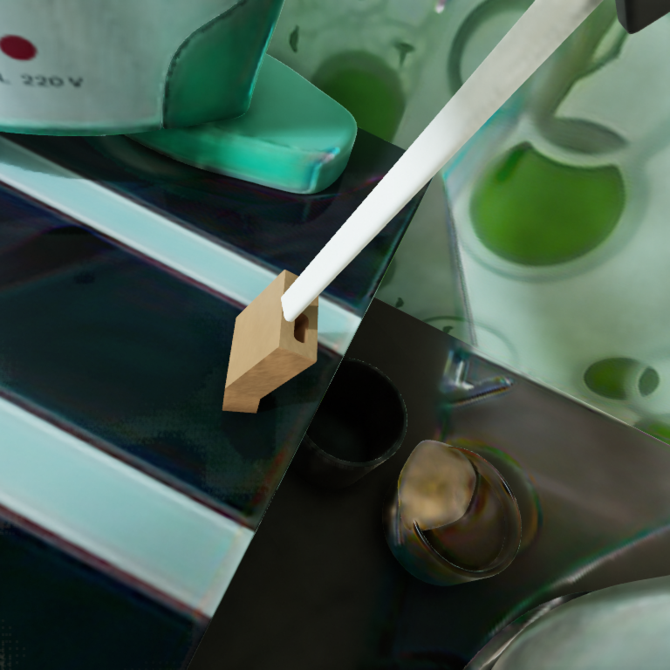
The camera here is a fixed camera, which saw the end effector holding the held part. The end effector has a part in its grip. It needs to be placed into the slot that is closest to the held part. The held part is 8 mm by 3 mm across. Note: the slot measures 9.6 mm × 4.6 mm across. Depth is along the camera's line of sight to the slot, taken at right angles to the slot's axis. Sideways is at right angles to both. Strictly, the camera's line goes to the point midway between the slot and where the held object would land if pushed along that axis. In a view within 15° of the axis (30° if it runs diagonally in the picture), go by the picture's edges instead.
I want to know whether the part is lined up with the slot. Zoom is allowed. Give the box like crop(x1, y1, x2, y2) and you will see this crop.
crop(220, 240, 370, 390)
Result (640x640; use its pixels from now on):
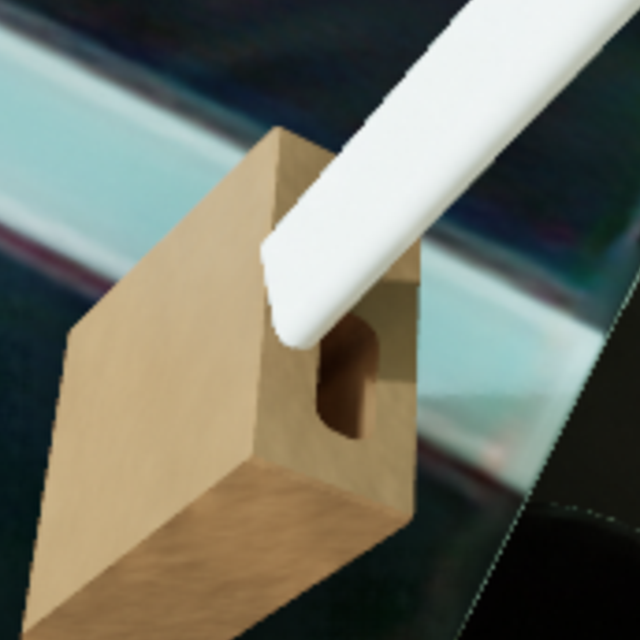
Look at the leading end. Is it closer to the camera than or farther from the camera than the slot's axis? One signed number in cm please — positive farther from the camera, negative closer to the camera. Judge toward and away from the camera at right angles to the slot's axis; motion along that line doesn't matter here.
-0.19
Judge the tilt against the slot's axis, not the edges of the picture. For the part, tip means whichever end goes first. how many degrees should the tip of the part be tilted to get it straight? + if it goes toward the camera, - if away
+3°
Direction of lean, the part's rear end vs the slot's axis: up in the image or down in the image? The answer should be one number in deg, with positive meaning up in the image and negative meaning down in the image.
+5
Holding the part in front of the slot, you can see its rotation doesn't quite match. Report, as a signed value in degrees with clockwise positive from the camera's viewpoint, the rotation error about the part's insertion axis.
-14 degrees
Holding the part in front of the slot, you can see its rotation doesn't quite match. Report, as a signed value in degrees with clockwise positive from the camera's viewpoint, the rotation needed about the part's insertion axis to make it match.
+14 degrees
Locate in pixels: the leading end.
[289, 292]
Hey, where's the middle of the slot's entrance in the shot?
[347, 373]
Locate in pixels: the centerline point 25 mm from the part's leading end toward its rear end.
[507, 53]
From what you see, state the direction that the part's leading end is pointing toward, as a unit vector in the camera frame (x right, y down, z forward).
[-0.54, 0.46, 0.70]
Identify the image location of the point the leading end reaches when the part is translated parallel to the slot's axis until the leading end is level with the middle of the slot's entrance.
[268, 310]
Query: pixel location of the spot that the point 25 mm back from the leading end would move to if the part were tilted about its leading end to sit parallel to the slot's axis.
[542, 73]
